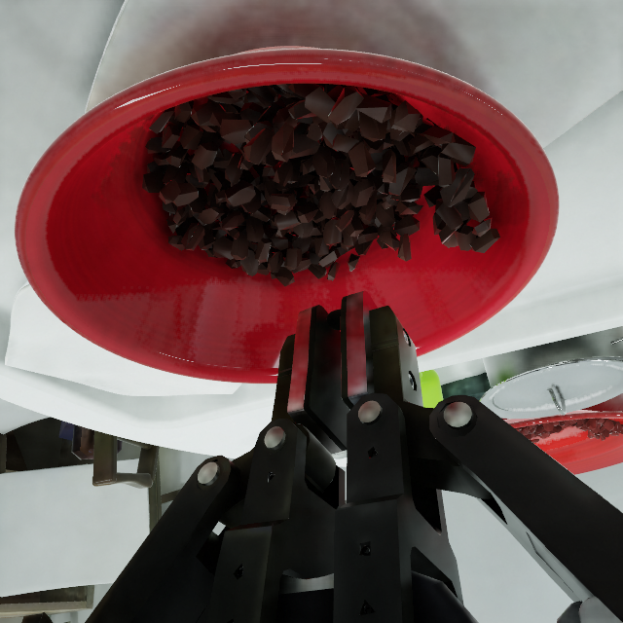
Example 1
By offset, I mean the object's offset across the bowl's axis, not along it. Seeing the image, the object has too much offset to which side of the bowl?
The right

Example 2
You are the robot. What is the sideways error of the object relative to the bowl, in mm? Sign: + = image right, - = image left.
+12.2 mm

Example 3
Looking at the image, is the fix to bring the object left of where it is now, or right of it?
The fix is to bring it left.

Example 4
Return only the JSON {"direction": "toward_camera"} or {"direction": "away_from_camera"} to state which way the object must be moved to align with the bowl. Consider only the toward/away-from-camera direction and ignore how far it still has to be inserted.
{"direction": "away_from_camera"}

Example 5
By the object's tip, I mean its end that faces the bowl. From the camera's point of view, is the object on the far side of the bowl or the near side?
The near side
